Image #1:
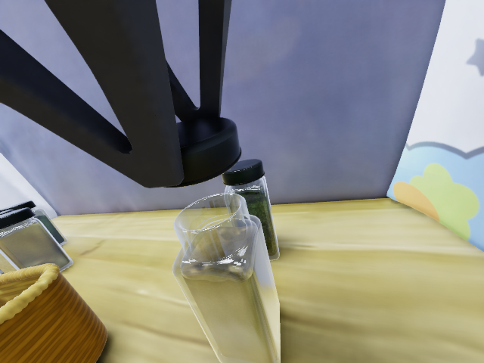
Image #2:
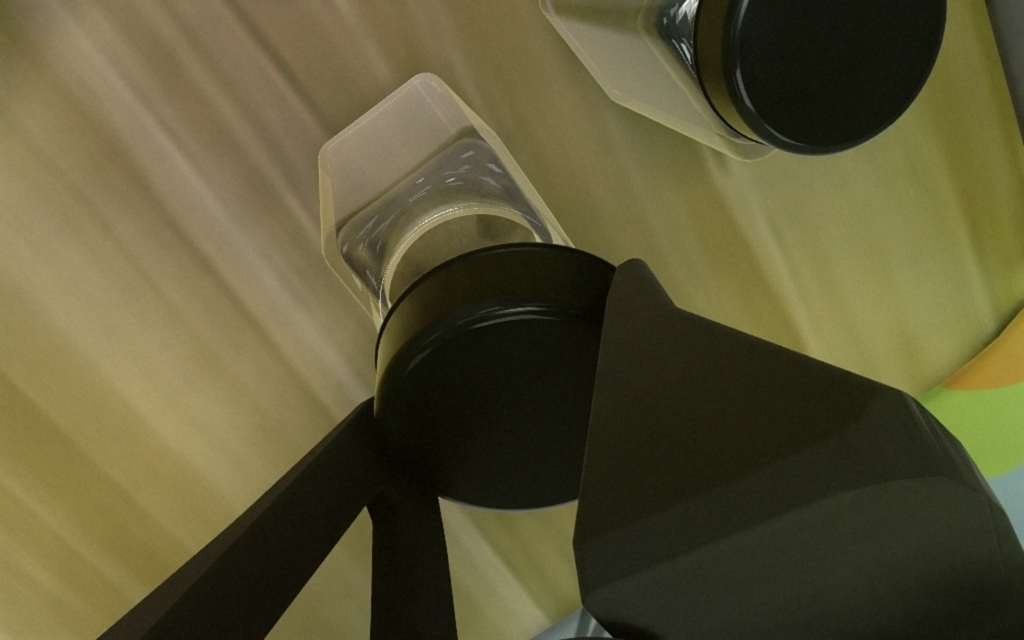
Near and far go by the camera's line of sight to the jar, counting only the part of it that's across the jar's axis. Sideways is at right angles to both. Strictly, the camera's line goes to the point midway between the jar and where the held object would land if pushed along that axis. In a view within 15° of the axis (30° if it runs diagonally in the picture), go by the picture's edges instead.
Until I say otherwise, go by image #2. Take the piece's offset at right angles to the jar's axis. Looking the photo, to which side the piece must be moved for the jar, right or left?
Left
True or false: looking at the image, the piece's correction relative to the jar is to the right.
False
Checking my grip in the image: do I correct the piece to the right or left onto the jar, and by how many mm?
Left, 1.9 mm
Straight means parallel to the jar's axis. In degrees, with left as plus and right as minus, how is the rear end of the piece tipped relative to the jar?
+13.3°
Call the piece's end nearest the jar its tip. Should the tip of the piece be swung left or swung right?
It should be swung left.
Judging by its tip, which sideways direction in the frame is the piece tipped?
Right
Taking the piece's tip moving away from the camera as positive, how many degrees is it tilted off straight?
-11.5°
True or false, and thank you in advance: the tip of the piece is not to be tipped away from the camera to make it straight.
False
